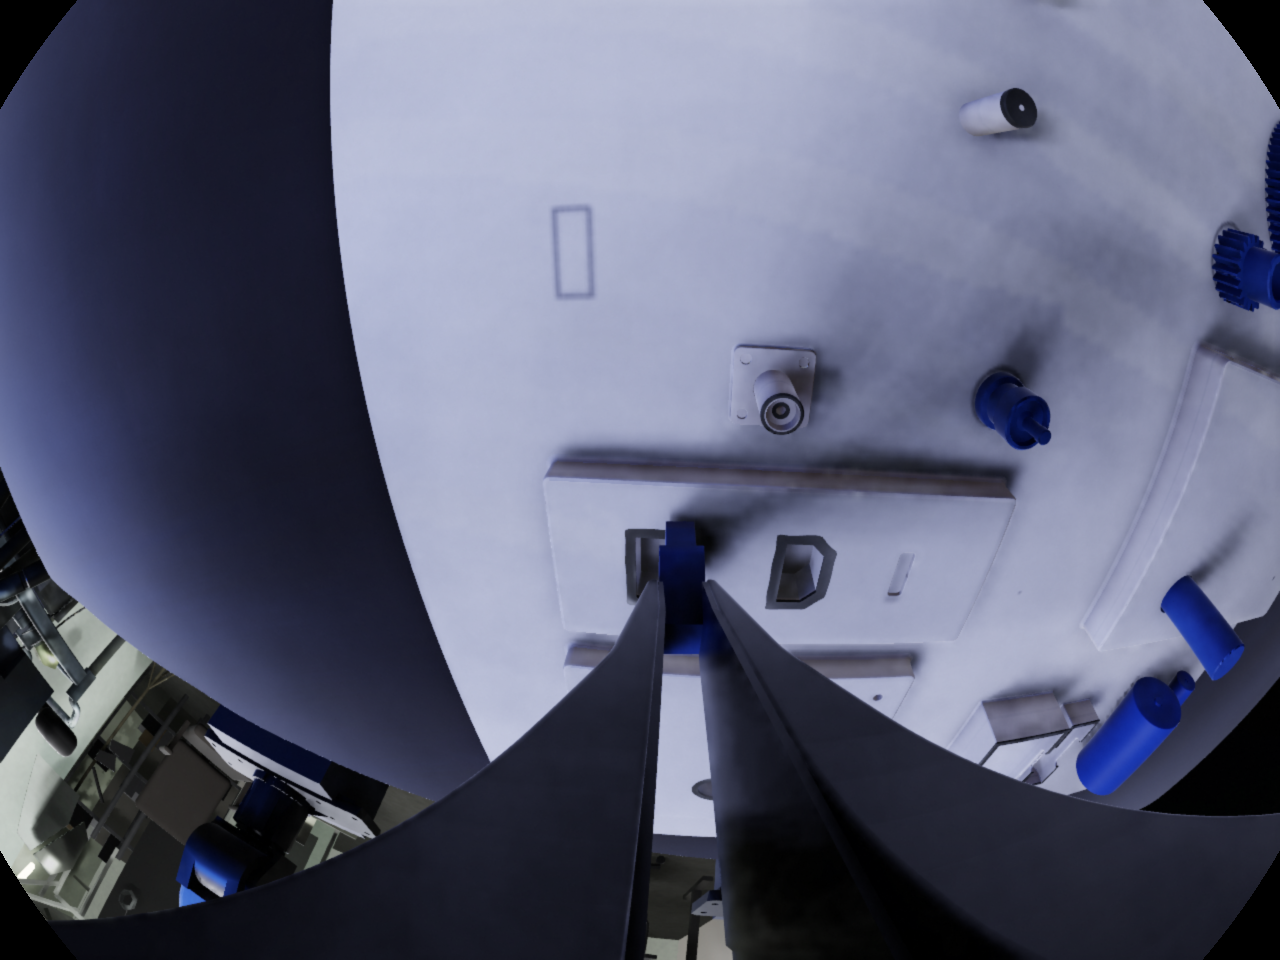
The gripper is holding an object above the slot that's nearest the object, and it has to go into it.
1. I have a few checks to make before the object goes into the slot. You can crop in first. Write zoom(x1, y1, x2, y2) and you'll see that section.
zoom(570, 420, 840, 690)
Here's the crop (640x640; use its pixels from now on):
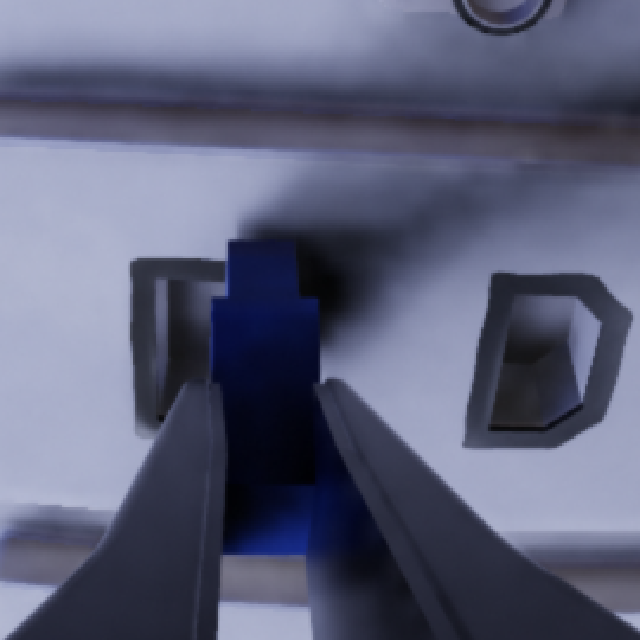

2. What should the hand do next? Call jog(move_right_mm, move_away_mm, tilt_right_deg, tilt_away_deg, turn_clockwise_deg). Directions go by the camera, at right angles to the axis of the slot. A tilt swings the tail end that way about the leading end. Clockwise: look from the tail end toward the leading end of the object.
jog(-6.2, 7.6, -5, -4, 0)

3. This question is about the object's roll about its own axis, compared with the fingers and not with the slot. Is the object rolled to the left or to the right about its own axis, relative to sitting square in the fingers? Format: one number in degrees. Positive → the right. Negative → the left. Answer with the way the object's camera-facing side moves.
0

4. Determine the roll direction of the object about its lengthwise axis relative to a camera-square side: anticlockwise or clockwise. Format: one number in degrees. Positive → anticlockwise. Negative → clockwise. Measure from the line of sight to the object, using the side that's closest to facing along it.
-4

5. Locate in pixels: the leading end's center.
(257, 312)

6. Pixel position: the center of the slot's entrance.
(190, 355)

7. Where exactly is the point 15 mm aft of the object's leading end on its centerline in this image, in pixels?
(261, 424)

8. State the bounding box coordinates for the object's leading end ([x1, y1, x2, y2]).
[223, 240, 295, 377]

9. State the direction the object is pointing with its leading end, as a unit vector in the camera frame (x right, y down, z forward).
[0.03, -0.56, 0.83]

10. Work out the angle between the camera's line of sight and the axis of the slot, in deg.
40

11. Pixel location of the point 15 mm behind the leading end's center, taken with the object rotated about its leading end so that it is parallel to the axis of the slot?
(248, 414)

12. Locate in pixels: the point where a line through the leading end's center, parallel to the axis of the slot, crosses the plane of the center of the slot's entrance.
(258, 305)
